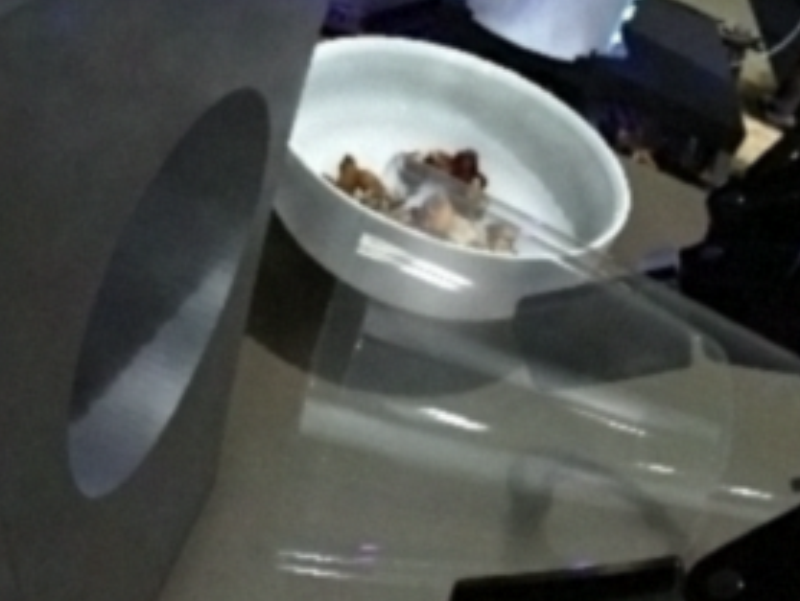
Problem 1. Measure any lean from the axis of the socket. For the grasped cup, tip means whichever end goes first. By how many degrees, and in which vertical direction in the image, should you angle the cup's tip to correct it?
5° up
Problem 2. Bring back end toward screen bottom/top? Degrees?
Toward screen bottom, 5°
